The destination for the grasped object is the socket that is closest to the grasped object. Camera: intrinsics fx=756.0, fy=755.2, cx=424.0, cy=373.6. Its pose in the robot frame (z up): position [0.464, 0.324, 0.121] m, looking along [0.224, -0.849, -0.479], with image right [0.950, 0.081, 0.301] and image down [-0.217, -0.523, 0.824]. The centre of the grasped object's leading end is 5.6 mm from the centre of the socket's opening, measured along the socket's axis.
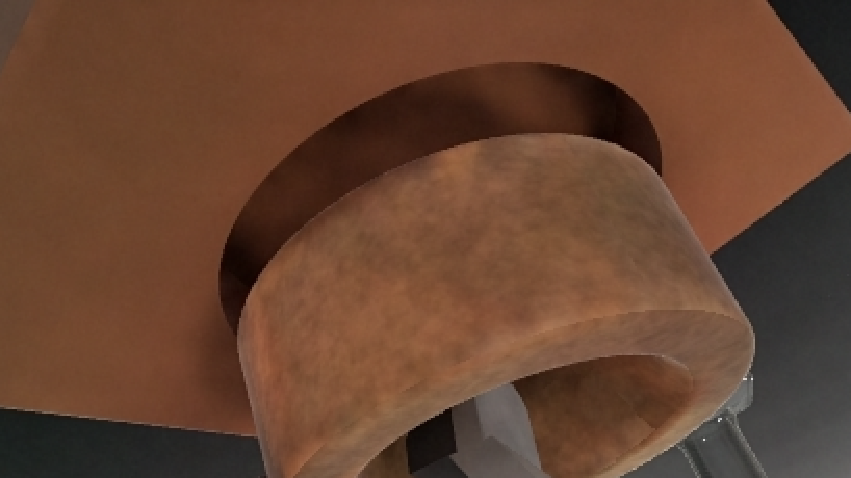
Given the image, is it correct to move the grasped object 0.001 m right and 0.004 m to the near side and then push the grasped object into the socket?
Yes. It's already straight, so go ahead.
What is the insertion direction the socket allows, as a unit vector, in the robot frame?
[0.00, 0.00, -1.00]
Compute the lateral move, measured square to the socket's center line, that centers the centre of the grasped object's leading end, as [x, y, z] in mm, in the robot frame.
[-0.3, 4.4, 0.0]
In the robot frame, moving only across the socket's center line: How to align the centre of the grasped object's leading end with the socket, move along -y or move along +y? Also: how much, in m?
+y, 0.004 m
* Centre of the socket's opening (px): (449, 260)
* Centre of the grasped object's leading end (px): (458, 300)
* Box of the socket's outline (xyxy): [218, 62, 662, 385]
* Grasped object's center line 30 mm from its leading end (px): (518, 450)
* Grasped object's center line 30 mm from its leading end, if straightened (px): (519, 447)
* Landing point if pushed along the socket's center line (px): (448, 276)
